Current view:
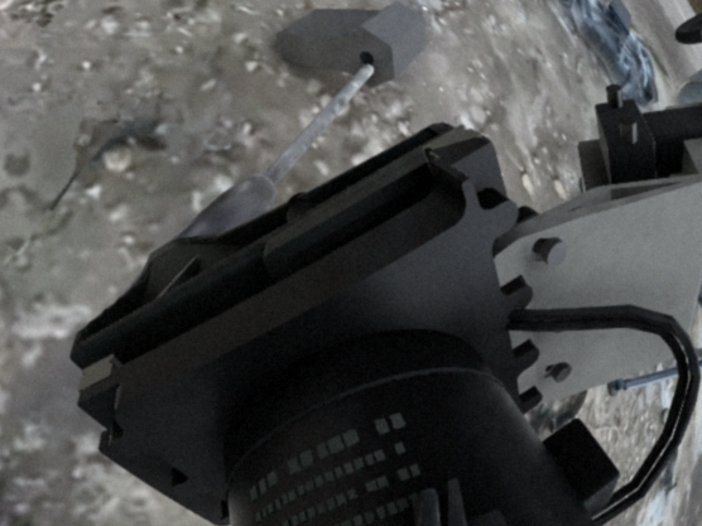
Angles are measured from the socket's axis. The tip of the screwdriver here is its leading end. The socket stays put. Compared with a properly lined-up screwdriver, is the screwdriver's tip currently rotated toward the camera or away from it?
The tip is rotated 8° away from the camera.
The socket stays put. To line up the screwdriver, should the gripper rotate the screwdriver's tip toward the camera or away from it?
Rotate the tip 8° toward the camera.
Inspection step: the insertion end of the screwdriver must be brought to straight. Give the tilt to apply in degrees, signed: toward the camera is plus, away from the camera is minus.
8°
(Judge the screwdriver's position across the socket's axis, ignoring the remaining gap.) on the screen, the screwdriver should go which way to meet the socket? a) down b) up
b
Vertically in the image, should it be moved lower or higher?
Higher
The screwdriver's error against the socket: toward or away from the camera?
Away
